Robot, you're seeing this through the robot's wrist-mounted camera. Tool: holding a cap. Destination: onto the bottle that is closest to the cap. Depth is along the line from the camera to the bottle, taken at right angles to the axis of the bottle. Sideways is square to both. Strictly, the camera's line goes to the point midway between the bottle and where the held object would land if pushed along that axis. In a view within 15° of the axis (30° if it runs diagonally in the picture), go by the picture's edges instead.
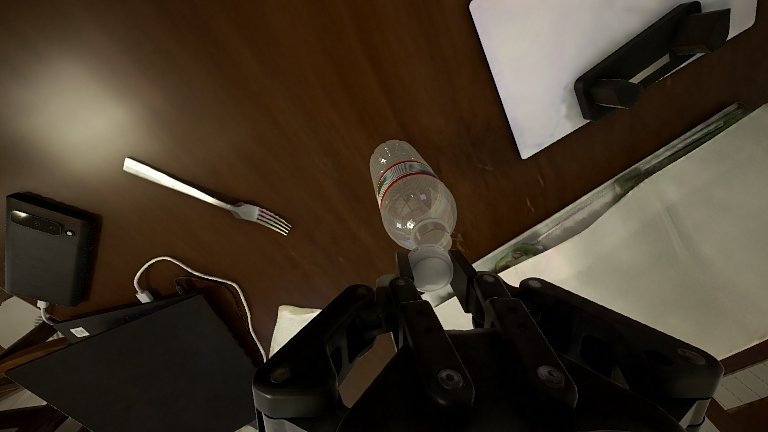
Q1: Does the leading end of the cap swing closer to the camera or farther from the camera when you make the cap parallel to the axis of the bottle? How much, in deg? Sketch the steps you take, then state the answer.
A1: If it were straight, the cap would be seen about 42° from end-on
It's seen about 33° from end-on
Its tail end leans 42 - 33 = 9° closer to the camera, so its leading end points farther from the camera
Final answer: closer, 9°

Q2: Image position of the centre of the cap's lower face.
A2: [427, 263]

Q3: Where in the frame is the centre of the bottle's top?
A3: [434, 245]

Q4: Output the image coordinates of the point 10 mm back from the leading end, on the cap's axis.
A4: [430, 272]

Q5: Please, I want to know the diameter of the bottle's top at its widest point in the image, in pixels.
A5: 36 px

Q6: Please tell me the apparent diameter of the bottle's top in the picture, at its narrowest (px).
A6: 28 px

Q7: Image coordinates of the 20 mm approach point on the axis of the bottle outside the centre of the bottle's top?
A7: [443, 263]

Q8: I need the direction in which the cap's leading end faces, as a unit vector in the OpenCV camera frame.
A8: [-0.03, -0.36, 0.93]

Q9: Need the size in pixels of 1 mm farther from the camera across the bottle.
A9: 1.1

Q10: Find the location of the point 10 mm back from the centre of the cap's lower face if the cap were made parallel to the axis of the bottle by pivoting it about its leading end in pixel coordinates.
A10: [431, 274]

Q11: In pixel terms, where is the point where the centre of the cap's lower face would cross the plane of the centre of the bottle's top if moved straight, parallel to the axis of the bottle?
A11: [420, 246]
